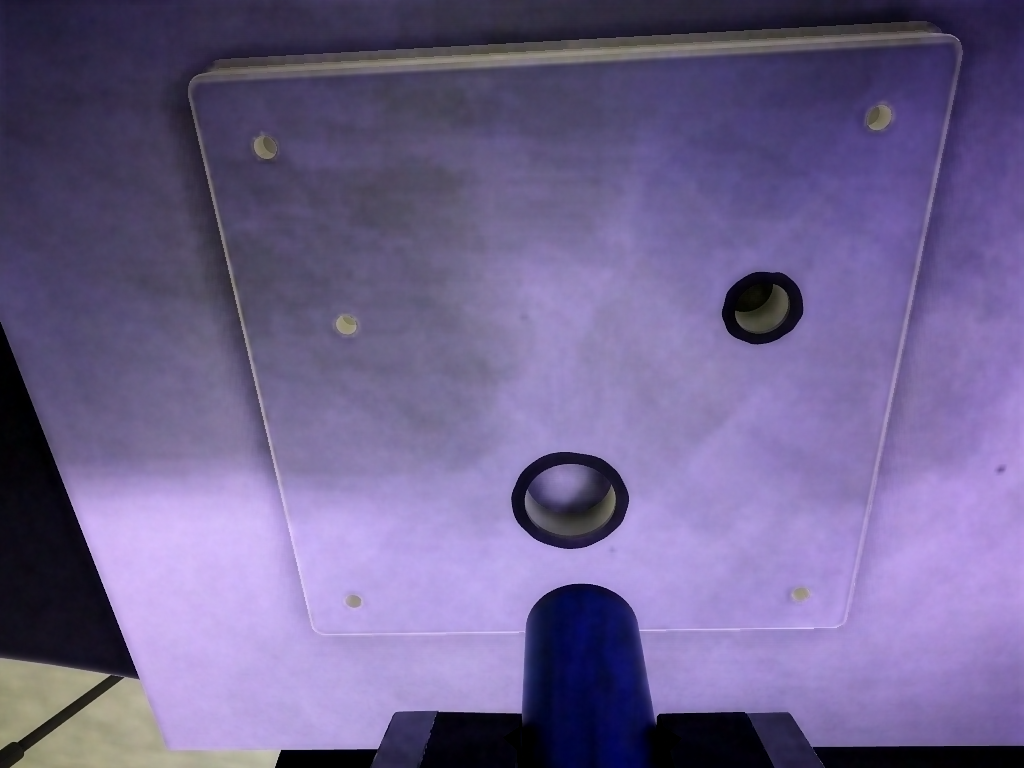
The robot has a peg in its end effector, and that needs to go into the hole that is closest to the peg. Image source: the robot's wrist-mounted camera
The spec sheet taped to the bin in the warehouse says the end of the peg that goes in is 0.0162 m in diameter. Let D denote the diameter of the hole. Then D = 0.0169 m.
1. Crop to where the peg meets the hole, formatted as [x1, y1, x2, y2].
[310, 188, 890, 768]
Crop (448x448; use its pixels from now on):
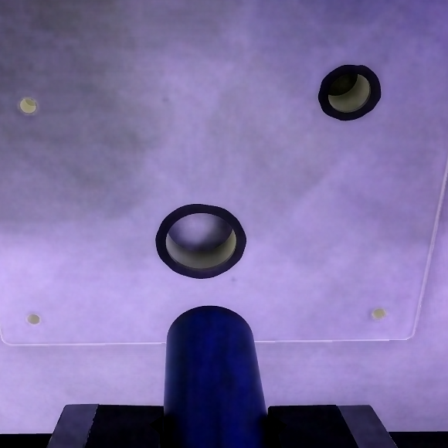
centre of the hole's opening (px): (200, 242)
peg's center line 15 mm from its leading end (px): (213, 400)
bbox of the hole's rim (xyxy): [165, 213, 236, 270]
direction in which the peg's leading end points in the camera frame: [0.05, -0.33, 0.94]
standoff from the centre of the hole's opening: 34.9 mm
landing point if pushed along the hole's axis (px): (202, 232)
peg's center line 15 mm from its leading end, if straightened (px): (214, 409)

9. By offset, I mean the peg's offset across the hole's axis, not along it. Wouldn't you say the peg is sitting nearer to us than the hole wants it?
Yes

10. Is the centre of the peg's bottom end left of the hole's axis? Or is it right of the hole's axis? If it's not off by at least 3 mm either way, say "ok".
ok

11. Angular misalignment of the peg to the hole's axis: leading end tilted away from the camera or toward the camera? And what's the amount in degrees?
away, 7°

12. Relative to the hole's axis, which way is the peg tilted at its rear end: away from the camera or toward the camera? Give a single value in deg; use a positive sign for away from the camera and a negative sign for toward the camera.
-7
